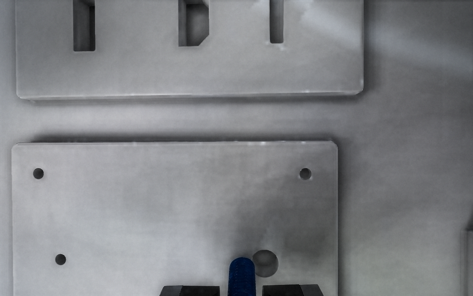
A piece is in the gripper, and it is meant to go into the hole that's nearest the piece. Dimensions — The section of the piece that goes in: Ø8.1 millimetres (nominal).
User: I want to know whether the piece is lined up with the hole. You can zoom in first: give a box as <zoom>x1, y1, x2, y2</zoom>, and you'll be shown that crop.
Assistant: <zoom>150, 166, 280, 296</zoom>
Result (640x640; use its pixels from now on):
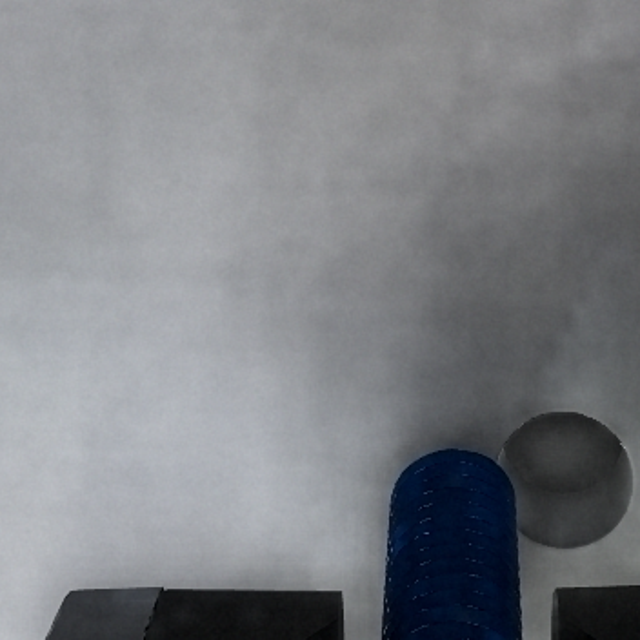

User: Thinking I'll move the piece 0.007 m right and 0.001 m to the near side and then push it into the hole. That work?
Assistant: No. Tilt the piece's tail end 4° left and 15° to the near side, pivoting on its leading end. Then make that move, and slide it straight in.
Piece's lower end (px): (453, 497)
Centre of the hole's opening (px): (564, 480)
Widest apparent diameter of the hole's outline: 137 px
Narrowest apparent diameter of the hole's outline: 132 px
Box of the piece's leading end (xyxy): [391, 443, 515, 550]
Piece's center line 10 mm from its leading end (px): (452, 605)
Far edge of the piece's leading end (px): (449, 550)
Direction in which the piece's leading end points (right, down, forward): [0.02, -0.28, 0.96]
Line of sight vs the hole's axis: 21°
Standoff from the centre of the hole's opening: 0.002 m
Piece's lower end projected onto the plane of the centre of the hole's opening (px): (454, 485)
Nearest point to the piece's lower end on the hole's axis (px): (564, 492)
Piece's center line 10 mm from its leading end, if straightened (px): (443, 563)
